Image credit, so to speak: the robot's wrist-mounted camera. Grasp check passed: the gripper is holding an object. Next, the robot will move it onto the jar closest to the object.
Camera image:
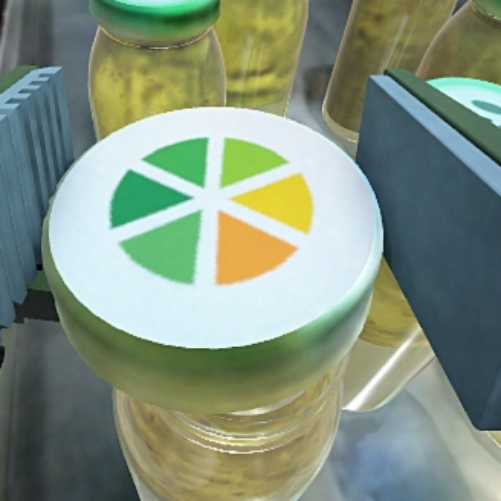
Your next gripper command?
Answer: Tilt the object's back end 5° right and 5° to the near side, pivoting on its leading end. Move the object 0.68 cm right and 0.23 cm to the far side. Then push it straight on.
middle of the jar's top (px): (243, 298)
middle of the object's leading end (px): (213, 250)
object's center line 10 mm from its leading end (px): (212, 209)
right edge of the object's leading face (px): (372, 268)
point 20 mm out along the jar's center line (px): (255, 243)
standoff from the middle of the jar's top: 1.93 cm
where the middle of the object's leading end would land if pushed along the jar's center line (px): (208, 302)
